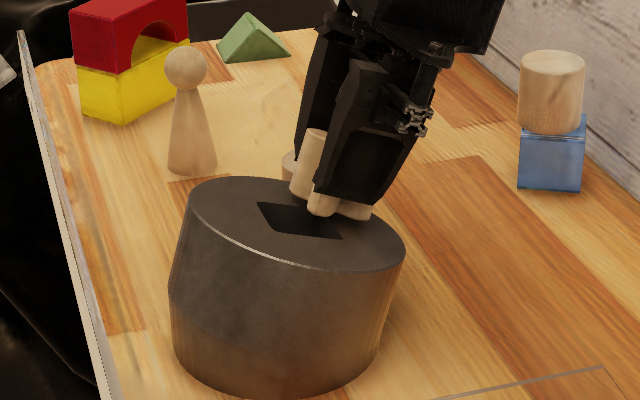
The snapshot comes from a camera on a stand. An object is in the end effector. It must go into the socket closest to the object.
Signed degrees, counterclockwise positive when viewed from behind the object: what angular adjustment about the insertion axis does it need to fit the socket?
-8
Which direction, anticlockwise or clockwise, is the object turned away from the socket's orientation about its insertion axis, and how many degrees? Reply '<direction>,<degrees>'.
anticlockwise,8
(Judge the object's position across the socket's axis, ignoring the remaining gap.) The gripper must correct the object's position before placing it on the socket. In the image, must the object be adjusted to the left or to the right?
To the left
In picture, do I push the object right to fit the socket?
No
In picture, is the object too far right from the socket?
Yes
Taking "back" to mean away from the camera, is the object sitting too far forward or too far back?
too far back
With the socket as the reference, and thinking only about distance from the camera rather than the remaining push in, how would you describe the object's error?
Further from the camera than the target
